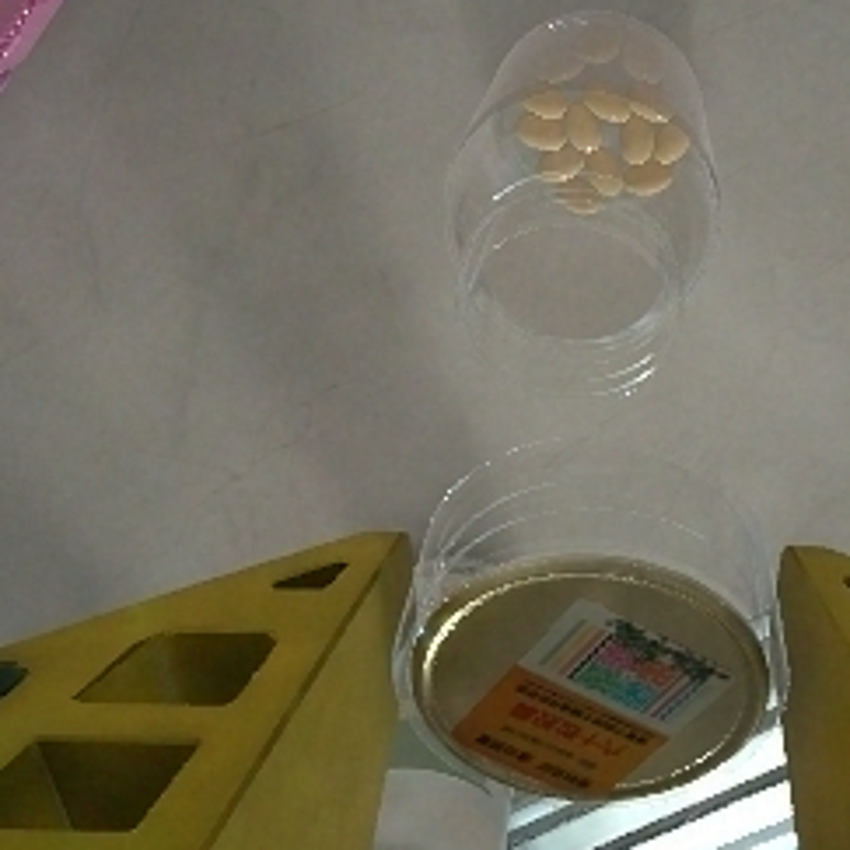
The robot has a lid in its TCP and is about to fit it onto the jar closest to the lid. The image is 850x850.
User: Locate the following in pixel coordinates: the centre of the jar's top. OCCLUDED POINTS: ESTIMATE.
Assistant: (566, 317)

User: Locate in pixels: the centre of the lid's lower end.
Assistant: (596, 573)

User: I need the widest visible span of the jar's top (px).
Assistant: 228 px

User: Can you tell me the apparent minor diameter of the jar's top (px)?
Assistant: 192 px

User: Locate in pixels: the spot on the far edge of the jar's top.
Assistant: (559, 408)

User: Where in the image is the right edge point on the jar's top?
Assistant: (680, 328)

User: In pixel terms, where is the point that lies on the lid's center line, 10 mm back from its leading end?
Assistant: (591, 649)

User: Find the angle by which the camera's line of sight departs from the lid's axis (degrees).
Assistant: 47°

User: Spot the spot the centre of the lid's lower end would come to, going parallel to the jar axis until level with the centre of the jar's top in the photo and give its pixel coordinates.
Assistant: (608, 372)

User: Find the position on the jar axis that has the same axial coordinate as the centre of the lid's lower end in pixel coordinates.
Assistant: (538, 507)

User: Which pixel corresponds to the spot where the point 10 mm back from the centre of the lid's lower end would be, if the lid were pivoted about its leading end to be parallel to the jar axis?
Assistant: (591, 651)

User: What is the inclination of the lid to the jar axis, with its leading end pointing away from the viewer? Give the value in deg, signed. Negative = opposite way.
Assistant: 2

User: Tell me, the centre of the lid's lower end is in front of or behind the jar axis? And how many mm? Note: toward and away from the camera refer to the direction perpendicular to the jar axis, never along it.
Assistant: Behind, 9 mm

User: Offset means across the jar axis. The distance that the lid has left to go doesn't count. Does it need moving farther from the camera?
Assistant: No.

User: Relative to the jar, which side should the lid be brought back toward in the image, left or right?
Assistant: Left

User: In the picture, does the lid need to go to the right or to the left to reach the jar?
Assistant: It needs to go to the left.
